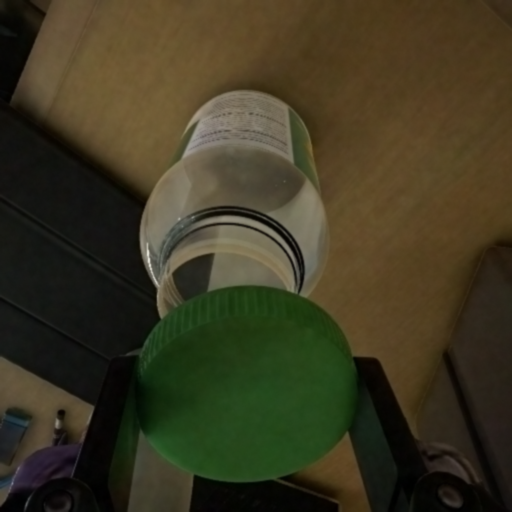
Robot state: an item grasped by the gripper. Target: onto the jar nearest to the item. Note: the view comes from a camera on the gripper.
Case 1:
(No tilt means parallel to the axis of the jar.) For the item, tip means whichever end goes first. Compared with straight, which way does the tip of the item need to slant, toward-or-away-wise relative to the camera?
Toward the camera
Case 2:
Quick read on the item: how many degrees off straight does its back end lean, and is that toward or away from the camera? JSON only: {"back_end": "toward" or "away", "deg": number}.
{"back_end": "toward", "deg": 5}
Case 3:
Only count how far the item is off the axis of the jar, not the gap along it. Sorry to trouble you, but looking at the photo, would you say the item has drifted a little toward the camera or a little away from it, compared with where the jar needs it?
toward
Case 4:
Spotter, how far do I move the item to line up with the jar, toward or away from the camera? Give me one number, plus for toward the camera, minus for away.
-3.5 mm
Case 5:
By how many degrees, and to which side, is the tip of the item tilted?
5° to the left
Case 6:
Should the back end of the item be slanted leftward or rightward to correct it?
It should be slanted leftward.
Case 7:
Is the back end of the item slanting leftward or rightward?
It slants rightward.
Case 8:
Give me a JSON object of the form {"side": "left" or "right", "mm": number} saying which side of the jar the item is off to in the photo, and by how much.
{"side": "right", "mm": 8.4}
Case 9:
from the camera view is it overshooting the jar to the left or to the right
to the right
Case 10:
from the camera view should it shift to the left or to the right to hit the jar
to the left
